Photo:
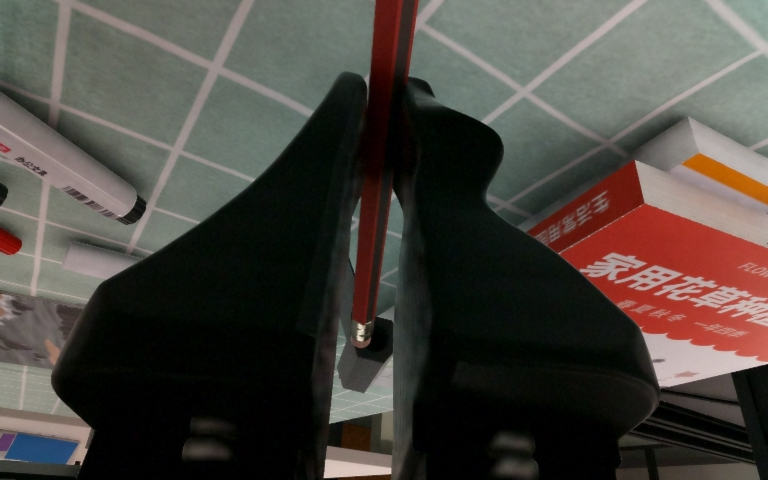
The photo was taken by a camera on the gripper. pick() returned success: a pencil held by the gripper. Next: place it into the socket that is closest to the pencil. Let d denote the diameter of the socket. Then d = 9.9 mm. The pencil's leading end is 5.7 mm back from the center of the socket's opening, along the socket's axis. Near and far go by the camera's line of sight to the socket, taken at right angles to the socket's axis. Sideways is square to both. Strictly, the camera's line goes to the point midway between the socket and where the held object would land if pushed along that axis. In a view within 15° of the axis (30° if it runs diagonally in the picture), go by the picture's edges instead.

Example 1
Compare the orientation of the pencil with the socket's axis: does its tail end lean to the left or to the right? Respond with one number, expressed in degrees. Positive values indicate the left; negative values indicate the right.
9

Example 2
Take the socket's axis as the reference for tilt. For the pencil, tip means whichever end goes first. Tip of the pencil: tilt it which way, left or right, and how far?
9° to the left

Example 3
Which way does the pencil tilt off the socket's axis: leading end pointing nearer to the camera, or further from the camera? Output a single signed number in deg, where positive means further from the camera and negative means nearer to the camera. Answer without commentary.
-7

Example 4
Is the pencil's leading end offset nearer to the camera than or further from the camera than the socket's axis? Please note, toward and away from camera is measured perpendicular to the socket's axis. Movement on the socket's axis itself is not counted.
nearer

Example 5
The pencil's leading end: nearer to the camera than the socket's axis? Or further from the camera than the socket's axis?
nearer
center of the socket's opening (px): (375, 338)
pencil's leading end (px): (360, 340)
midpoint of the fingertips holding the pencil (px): (383, 118)
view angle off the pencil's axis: 28°
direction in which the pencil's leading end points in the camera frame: [-0.09, 0.63, 0.77]
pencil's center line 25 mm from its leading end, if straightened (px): (371, 315)
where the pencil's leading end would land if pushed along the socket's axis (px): (358, 345)
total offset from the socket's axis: 6.8 mm
